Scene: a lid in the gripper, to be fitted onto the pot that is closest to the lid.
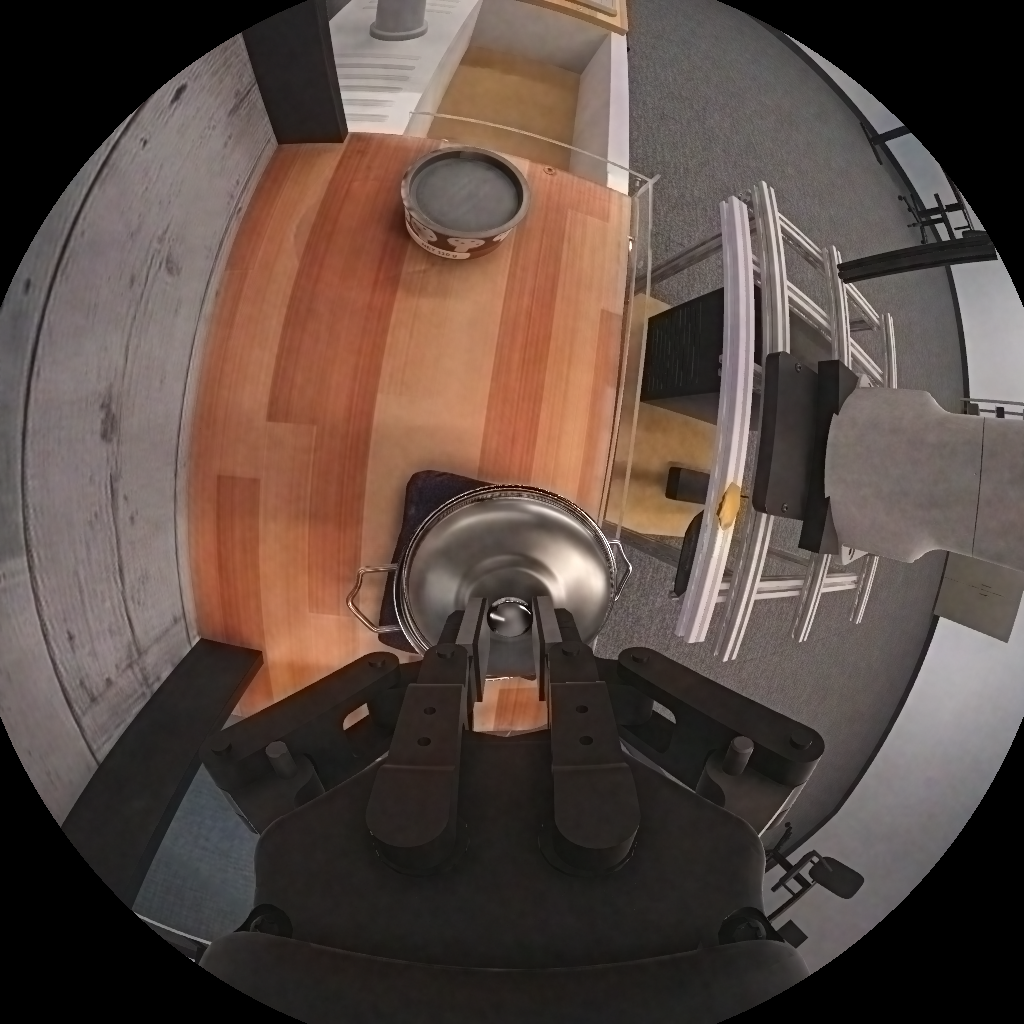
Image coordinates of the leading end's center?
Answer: [509, 591]
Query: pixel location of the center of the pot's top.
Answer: [500, 591]
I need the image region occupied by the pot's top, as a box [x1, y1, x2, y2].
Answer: [396, 490, 591, 675]
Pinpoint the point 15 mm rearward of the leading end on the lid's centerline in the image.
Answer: [509, 609]
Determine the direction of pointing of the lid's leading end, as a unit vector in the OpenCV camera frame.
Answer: [-0.01, -0.26, 0.96]
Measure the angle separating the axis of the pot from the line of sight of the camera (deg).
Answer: 26
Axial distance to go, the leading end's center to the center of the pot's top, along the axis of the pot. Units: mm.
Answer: 18.4 mm
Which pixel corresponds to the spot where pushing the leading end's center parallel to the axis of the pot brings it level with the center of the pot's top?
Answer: [499, 577]
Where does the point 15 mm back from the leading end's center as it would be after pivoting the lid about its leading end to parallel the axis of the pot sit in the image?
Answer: [520, 606]
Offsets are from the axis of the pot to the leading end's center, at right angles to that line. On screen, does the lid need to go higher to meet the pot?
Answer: No
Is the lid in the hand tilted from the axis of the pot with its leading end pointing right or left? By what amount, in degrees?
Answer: 15 deg right
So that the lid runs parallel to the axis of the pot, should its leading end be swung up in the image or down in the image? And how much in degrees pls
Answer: 5 deg down
